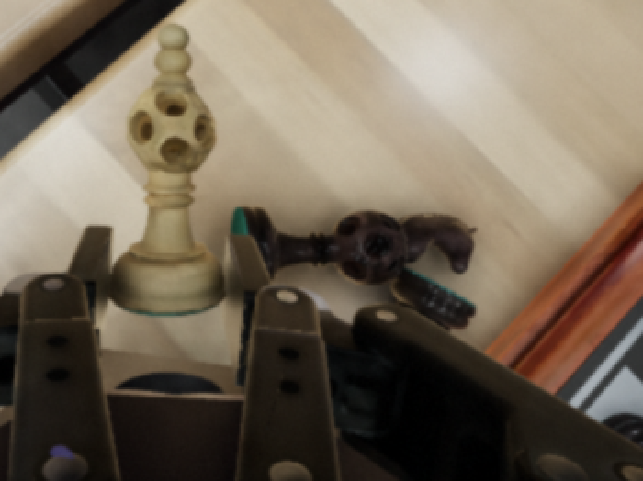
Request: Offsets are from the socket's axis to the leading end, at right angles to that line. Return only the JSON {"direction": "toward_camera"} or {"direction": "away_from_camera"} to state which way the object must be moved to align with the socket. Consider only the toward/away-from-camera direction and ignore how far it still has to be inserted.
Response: {"direction": "away_from_camera"}
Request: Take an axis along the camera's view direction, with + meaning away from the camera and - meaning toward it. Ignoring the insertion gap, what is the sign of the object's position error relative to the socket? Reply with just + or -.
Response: -
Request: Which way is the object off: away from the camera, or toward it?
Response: toward
